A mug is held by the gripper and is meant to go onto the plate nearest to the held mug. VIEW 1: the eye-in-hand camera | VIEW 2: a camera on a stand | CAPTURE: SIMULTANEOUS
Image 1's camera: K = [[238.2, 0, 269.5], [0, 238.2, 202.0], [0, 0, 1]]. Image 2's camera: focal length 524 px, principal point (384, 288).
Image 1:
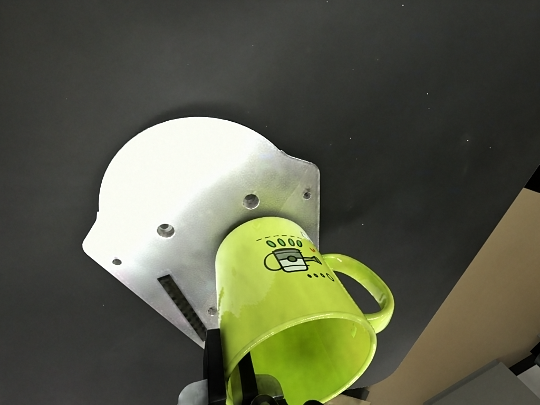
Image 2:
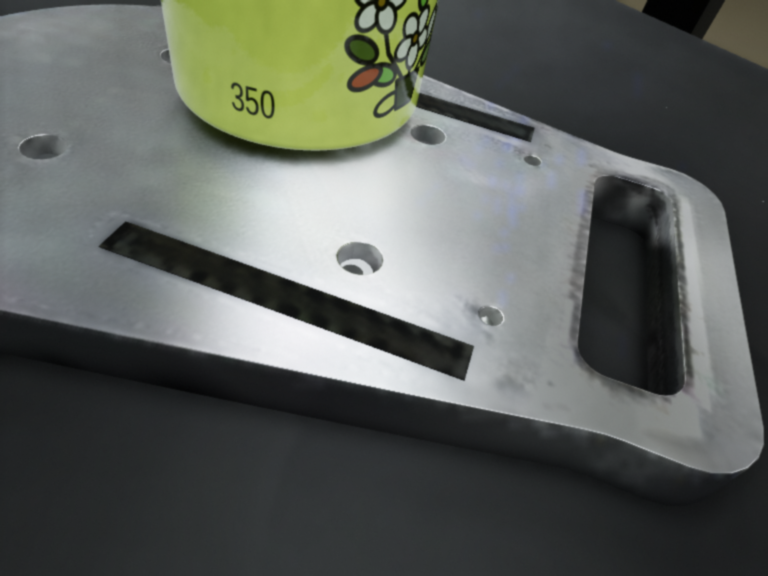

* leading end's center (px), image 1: (264, 257)
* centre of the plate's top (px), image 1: (237, 275)
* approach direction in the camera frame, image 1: [-0.22, -0.45, 0.87]
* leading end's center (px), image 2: (300, 87)
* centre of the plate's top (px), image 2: (302, 156)
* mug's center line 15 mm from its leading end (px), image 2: (301, 45)
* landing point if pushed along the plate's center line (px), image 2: (300, 102)
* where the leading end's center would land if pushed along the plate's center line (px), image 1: (263, 253)

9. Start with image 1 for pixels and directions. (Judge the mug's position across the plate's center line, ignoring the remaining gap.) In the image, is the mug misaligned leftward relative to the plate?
No

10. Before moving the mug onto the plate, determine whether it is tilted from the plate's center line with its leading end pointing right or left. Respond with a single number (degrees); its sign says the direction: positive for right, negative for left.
-1

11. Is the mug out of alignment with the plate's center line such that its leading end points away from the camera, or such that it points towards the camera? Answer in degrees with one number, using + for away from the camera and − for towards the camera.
1

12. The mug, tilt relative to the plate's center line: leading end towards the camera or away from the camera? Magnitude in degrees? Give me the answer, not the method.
1 degree away

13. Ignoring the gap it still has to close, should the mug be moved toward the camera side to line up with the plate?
No

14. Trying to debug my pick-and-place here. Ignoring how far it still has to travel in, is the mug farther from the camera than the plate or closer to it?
Closer

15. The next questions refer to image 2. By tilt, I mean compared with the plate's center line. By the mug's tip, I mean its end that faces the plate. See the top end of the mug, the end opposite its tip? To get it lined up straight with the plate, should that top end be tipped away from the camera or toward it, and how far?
Toward the camera, 2 degrees.

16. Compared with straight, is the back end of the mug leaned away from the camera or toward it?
Away from the camera
